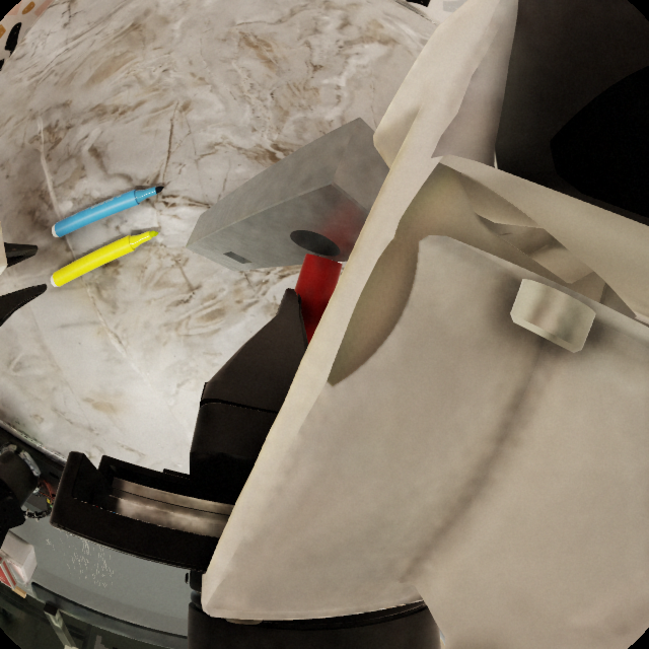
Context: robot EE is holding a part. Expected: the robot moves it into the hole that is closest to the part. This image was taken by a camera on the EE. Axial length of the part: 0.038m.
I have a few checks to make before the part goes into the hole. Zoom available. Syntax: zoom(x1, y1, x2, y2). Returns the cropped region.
zoom(240, 170, 400, 330)
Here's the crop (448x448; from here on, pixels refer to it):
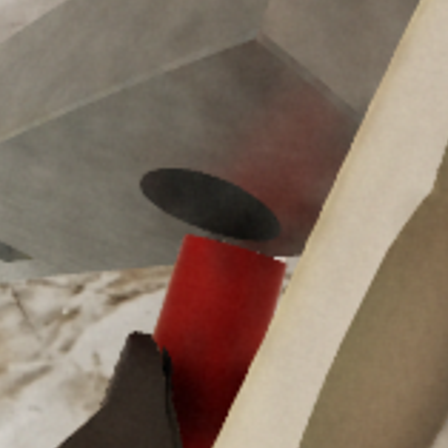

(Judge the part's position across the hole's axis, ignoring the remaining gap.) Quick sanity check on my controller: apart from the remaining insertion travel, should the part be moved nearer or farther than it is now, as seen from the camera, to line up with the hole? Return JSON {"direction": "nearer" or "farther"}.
{"direction": "nearer"}

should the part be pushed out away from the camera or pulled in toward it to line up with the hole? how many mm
pulled in toward the camera, 4.1 mm

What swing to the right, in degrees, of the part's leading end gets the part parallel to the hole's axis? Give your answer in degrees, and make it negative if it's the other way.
4

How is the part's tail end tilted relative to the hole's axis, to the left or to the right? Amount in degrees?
right, 4 degrees

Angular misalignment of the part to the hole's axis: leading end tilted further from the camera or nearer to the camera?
nearer

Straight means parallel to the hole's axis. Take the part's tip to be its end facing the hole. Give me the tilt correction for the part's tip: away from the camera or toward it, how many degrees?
Away from the camera, 15°
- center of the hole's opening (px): [209, 206]
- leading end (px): [236, 249]
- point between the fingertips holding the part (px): [193, 377]
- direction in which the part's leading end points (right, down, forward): [0.28, -0.95, -0.14]
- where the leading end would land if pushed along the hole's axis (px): [243, 229]
